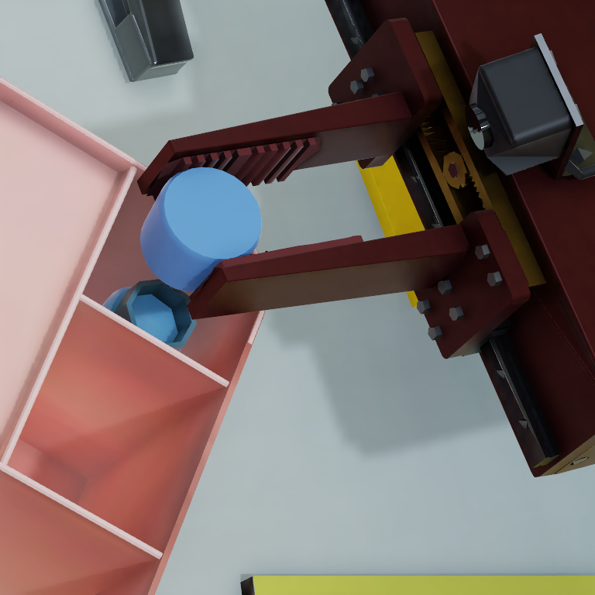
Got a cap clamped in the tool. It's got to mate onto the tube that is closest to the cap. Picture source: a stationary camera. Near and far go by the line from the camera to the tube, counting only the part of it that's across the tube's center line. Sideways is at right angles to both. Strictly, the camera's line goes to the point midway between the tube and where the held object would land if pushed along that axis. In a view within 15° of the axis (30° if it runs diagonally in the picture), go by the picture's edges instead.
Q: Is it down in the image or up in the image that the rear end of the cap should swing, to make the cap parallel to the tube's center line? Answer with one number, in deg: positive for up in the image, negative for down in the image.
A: -8
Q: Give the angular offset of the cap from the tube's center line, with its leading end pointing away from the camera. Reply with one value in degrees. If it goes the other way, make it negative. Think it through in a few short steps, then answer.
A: Leading end at (185, 250)
20 mm back along its center line: (211, 214)
If it were straight, that would be at (220, 221)
The difference has a component of 2.2 px closer to the camera
At about 3.22 px/mm, that's 2.2 / 3.22 = 0.7 mm
Its rear end leans asin(0.7 / 20) = 2° that way, so its leading end points farther from the camera
Answer: 2
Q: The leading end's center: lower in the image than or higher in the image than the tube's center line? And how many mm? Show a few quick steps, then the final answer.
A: Leading end at (185, 250), tube at (161, 313)
Gap along the axis ≈ 22.3 mm
Pushed straight on, it lands at (148, 280)
Its miss has a component of 34.6 px up in the image
Scale that way ≈ 3.77 px/mm
Offset = 34.6 / 3.77 = 9.2 mm
Answer: Higher, 9.2 mm
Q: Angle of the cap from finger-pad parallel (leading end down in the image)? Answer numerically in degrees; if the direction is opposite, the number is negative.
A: 0
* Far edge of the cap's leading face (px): (217, 224)
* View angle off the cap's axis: 34 degrees
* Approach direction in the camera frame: [-0.48, 0.34, 0.81]
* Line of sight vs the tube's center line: 33 degrees
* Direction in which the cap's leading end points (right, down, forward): [-0.37, 0.43, 0.82]
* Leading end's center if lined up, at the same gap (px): (199, 284)
